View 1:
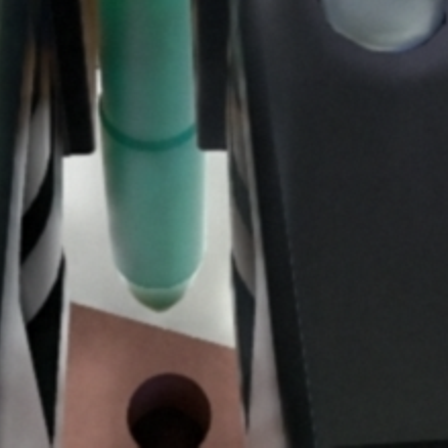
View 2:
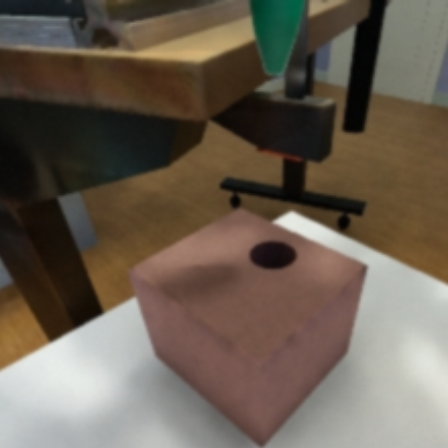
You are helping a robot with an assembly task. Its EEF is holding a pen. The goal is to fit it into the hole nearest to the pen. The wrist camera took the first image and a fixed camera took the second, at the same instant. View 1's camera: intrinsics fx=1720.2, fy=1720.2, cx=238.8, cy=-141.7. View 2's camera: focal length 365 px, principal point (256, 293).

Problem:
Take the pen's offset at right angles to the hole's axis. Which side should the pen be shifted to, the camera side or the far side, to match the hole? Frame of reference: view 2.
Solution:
The camera side, 4.0 mm.

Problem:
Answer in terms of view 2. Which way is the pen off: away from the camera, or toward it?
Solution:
away

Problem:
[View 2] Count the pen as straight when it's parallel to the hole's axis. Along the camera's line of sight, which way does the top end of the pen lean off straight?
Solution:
Away from the camera

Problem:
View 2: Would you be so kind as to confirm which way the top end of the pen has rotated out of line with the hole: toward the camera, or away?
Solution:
Away

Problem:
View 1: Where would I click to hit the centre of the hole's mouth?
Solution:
(169, 415)

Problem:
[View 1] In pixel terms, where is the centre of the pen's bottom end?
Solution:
(159, 300)

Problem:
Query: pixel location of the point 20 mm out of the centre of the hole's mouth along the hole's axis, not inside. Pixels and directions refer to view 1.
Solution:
(172, 371)

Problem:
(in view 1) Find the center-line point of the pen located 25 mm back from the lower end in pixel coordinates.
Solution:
(155, 192)

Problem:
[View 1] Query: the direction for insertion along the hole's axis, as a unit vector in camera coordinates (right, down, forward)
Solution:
[-0.05, 0.53, 0.85]

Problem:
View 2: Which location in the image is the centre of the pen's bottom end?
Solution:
(274, 74)

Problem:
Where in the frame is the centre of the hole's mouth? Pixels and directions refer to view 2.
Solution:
(272, 254)

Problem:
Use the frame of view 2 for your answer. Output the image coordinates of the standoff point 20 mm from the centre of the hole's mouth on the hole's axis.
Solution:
(274, 168)

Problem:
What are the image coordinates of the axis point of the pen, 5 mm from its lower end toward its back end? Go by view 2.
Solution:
(275, 38)

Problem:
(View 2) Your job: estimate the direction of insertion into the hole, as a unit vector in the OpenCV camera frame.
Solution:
[0.02, 0.74, 0.67]

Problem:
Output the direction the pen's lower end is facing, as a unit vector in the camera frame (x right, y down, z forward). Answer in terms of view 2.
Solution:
[0.00, 0.81, 0.58]

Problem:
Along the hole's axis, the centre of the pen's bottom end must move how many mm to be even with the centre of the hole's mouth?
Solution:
34.8 mm

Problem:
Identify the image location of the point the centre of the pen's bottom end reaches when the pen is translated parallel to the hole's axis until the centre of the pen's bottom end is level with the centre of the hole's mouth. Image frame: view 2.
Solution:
(272, 244)

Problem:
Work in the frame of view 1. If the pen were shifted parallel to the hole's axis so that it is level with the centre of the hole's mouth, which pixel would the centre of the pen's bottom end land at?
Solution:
(155, 386)
